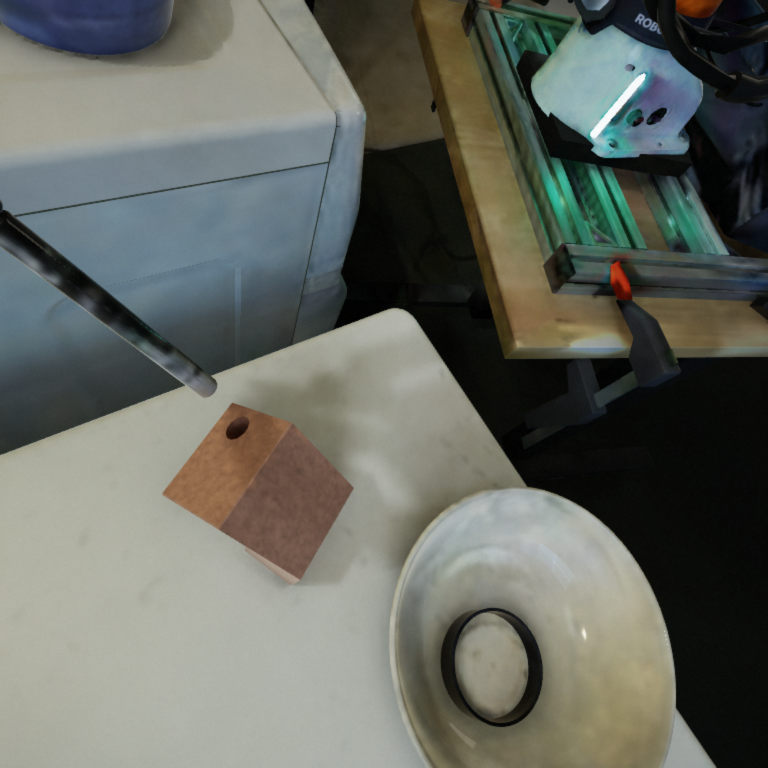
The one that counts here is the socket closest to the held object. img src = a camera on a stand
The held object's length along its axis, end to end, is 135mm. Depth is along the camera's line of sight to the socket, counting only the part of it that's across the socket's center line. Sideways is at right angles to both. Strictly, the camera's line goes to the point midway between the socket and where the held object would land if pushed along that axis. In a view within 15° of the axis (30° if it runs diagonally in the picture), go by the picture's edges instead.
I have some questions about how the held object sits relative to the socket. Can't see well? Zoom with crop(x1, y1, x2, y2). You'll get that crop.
crop(140, 340, 280, 480)
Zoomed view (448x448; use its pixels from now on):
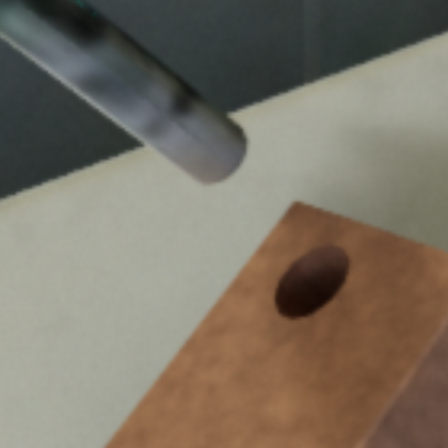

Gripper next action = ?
Tilt the held object's rear end 4.3° up in the image and 3.0° farther from the camera, pivoting on its leading end. Shift the held object 3.7 mm down in the image and 5.7 mm closer to the camera. Then slide it straight in.
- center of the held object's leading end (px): (225,159)
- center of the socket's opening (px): (311,281)
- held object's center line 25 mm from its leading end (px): (70,40)
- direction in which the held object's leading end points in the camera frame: [0.39, 0.53, 0.75]
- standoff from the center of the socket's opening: 17.8 mm
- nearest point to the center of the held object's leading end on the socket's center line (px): (221,200)
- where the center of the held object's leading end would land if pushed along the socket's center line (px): (313,241)
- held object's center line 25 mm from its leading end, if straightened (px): (79,24)
